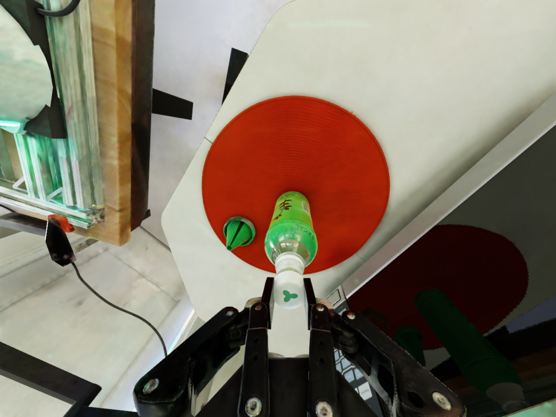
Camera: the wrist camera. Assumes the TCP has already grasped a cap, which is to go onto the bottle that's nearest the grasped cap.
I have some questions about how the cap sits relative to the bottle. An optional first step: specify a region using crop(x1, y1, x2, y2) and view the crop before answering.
crop(230, 220, 330, 320)
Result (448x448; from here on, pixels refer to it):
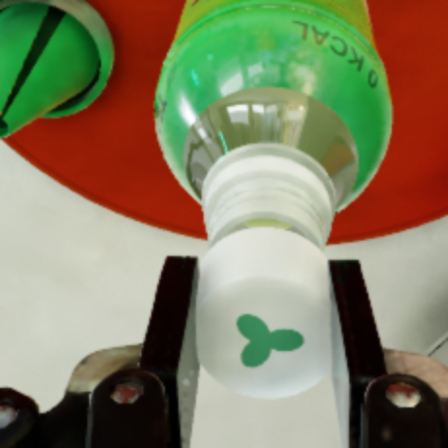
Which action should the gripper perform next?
Tilt the cap's rear end 6° away from the viewer, pivoting on its leading end. Shift the cap 3.6 mm toward the viewer. Then push it straight on.
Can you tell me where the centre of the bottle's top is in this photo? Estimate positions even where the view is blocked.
[265, 257]
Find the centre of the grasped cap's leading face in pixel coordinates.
[265, 285]
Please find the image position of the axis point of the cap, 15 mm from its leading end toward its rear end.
[265, 335]
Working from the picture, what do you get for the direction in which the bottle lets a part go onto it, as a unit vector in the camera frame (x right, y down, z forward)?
[0.09, -0.36, 0.93]
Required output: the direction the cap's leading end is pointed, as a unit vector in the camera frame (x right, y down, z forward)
[0.06, -0.27, 0.96]
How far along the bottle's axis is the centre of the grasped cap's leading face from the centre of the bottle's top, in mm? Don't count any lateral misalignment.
4.4 mm
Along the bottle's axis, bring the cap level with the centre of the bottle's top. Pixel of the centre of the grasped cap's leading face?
[266, 270]
